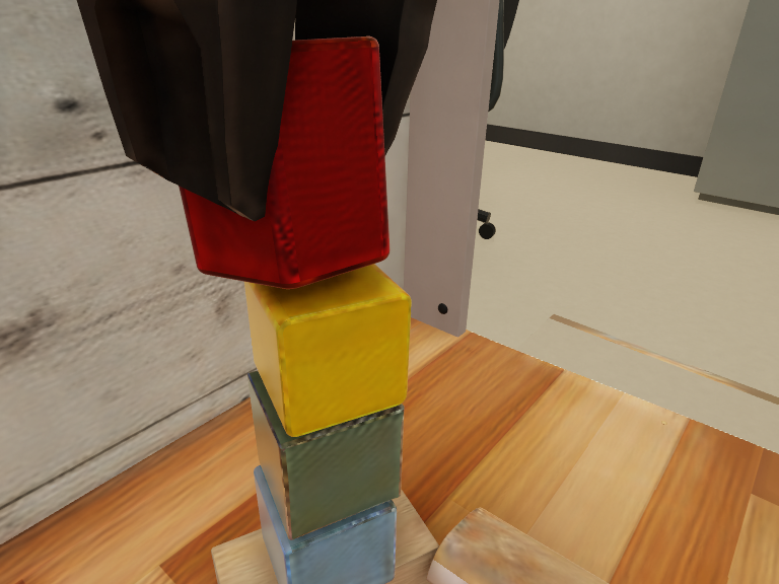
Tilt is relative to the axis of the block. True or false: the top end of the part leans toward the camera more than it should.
False

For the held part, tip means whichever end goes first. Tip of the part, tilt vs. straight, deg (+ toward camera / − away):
3°

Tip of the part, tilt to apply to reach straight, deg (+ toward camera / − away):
-3°

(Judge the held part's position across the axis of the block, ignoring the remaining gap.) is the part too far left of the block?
yes

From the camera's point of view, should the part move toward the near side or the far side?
Toward the near side.

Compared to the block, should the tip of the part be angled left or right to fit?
Left.

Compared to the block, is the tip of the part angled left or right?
Right.

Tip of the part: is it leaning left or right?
Right.
